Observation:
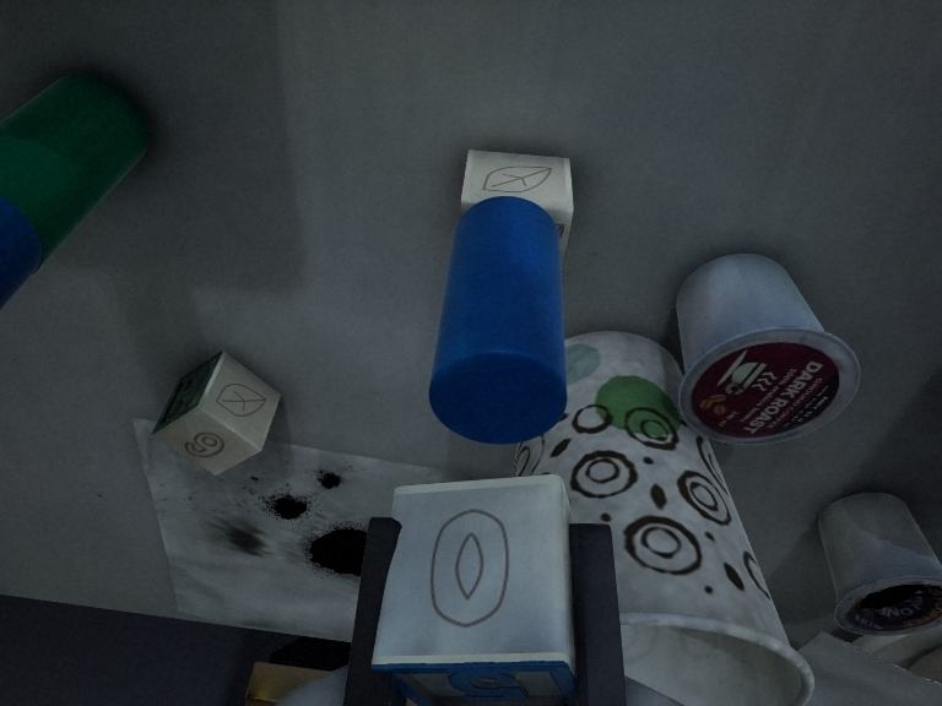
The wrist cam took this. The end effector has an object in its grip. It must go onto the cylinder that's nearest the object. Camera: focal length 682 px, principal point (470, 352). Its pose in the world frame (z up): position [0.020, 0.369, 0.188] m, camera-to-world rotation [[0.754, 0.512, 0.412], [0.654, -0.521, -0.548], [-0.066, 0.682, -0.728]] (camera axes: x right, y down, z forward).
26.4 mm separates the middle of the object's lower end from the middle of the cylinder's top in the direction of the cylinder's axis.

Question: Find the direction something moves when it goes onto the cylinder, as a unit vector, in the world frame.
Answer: [0.00, 0.00, -1.00]

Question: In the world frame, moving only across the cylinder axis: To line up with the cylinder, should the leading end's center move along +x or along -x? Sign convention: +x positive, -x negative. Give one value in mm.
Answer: -2.1

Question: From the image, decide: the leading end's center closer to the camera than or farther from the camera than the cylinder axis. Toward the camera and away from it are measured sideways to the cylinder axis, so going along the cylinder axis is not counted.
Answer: Farther

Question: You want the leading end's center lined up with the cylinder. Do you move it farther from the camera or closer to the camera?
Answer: Closer

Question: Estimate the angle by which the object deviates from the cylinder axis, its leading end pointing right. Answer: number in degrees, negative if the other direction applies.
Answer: -1

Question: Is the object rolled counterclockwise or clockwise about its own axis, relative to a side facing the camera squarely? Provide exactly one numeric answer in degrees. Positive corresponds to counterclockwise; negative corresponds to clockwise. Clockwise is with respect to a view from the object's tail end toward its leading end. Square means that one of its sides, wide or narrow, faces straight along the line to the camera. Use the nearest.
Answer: 13

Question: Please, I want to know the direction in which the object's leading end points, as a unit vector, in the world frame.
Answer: [-0.11, 0.10, -0.99]

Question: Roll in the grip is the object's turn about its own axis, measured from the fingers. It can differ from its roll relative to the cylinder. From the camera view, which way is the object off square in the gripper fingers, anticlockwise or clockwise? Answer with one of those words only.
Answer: anticlockwise

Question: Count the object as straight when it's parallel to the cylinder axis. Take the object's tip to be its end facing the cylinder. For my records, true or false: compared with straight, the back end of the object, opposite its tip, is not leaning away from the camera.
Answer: False

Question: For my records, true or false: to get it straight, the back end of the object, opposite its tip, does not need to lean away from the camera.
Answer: True
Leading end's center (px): (493, 517)
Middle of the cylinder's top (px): (497, 401)
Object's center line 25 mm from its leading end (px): (489, 661)
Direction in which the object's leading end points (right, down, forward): [0.05, -0.78, 0.62]
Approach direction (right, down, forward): [0.07, -0.68, 0.73]
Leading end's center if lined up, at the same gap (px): (491, 508)
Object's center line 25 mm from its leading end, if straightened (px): (486, 653)
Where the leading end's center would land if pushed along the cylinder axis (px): (498, 410)
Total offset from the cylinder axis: 2.9 mm
